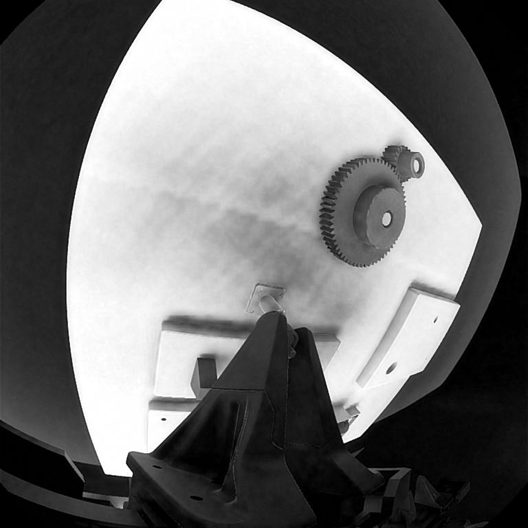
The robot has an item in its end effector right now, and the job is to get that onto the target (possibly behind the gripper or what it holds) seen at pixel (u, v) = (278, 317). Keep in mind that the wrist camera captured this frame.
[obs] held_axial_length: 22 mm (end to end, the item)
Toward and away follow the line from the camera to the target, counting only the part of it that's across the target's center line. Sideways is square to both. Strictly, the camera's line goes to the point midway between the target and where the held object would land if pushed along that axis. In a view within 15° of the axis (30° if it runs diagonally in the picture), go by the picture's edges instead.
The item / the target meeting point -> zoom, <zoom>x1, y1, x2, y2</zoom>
<zoom>210, 280, 310, 380</zoom>
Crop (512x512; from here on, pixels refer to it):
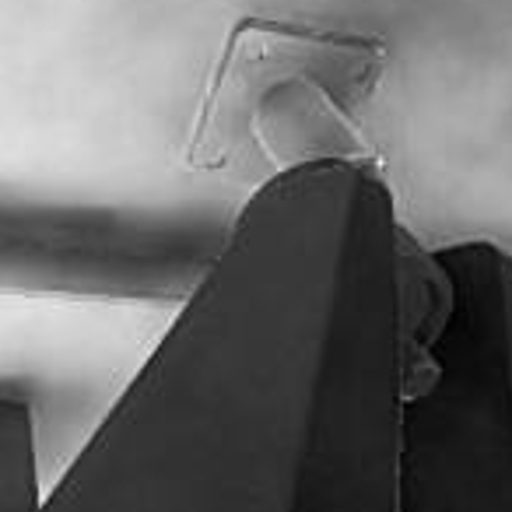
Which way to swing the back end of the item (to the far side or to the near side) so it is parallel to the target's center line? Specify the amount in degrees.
0 degrees
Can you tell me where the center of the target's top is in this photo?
(349, 192)
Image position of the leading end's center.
(307, 224)
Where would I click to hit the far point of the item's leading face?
(342, 270)
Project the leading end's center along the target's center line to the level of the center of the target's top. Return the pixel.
(294, 205)
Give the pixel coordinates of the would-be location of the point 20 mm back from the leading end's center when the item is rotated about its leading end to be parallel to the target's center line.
(407, 365)
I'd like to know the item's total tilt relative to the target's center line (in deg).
0 degrees
